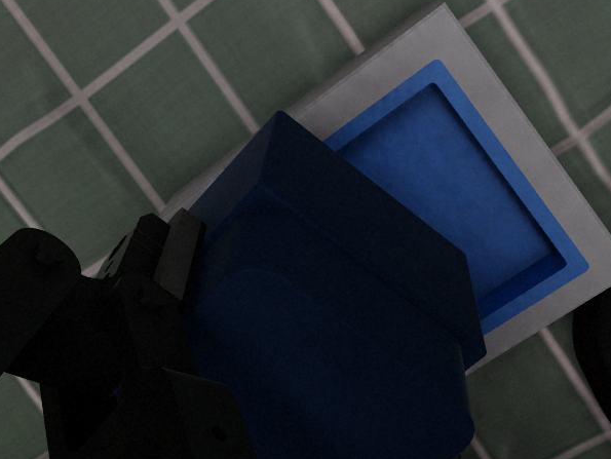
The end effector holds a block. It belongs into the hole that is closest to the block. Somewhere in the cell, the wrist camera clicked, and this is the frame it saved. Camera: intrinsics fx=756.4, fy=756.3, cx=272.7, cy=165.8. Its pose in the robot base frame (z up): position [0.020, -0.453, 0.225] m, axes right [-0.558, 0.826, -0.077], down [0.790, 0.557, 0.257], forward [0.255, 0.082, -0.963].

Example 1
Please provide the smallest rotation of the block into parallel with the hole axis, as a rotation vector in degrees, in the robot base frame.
[5, -11, 0]

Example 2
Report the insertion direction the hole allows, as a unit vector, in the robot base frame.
[0.00, 0.00, -1.00]

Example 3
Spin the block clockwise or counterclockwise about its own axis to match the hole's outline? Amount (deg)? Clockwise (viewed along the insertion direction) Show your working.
Across its leading end, its midline runs from (203, 192) to (385, 325)
Matched to the hole, that would run from (221, 176) to (367, 338)
So it's rolled about 12° counterclockwise
Final answer: Clockwise, 12 deg

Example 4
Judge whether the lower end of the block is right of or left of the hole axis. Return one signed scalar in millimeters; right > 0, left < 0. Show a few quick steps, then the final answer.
Leading end at (297, 261), hole at (404, 241)
Gap along the axis ≈ 11.3 mm
Pushed straight in, it lands at (299, 246)
Its miss has a component of 105.3 px left
Scale that way ≈ 3.58 px/mm
Offset = 105.3 / 3.58 = 29.4 mm
Final answer: -29.4

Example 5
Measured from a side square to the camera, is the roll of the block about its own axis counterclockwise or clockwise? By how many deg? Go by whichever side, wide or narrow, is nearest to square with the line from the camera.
Clockwise, 33 deg

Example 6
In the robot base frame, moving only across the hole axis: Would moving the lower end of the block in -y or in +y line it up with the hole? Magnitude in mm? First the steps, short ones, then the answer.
Move right ≈ 29.4 mm, along [-0.63, 0.78, 0.00]
Move away from the camera ≈ 0.2 mm, along [0.78, 0.63, 0.00]
y: 29.4 × 0.78 + 0.2 × 0.63 = 23.1 mm
Final answer: +y, 23.1 mm

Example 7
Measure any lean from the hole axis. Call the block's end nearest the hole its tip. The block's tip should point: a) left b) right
a

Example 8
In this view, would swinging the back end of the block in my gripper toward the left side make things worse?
Yes

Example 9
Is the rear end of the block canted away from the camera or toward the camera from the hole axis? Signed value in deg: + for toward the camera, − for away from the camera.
-12

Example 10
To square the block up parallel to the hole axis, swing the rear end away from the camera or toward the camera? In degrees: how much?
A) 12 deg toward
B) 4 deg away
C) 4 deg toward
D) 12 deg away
A

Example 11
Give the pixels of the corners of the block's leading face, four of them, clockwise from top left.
(279, 107), (468, 255), (312, 387), (137, 266)

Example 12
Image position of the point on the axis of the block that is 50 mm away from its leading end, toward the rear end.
(279, 396)

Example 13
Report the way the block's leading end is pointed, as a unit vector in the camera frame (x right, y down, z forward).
[0.11, -0.46, 0.88]

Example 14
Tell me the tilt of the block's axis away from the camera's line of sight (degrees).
35 deg
